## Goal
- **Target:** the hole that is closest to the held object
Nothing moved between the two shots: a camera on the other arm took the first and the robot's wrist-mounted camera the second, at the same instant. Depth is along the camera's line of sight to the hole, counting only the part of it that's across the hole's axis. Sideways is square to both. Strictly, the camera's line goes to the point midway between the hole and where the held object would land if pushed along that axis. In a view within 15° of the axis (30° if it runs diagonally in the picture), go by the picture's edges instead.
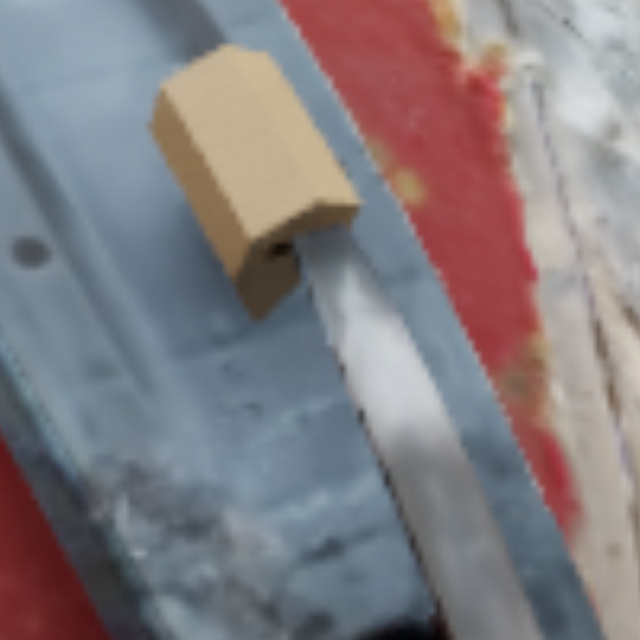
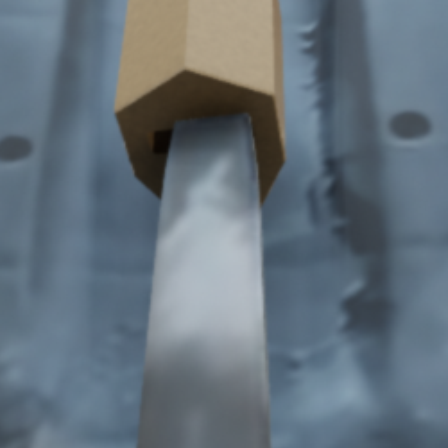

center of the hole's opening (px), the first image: x=297, y=244
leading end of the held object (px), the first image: x=315, y=231
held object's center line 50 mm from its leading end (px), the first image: x=405, y=423
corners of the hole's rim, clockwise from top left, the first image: x=263, y=248, x=338, y=224, x=330, y=239, x=256, y=263
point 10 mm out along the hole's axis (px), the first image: x=317, y=278
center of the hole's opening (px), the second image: x=201, y=138
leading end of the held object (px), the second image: x=212, y=120
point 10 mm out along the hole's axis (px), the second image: x=199, y=173
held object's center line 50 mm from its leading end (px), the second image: x=205, y=340
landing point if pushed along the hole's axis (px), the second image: x=212, y=117
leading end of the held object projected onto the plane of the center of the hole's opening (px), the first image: x=314, y=228
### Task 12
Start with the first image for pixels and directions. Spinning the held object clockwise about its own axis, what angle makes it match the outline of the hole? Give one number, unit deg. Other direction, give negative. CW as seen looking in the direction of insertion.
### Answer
1.1
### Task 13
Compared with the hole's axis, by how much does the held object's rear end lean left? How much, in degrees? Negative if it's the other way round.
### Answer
3.4
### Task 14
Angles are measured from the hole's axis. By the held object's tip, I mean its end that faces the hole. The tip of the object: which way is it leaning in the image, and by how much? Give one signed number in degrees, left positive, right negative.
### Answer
-3.4°
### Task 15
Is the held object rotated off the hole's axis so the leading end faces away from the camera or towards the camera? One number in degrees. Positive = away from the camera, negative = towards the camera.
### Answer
-4.1
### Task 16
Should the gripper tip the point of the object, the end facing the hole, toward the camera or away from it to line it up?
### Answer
Away from it
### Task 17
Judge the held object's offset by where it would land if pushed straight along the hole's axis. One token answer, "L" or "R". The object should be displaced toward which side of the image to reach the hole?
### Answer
L
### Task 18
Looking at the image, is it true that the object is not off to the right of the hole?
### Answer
No
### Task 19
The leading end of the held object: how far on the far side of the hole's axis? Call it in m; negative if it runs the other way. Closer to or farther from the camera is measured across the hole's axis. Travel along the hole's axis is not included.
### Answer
-0.003
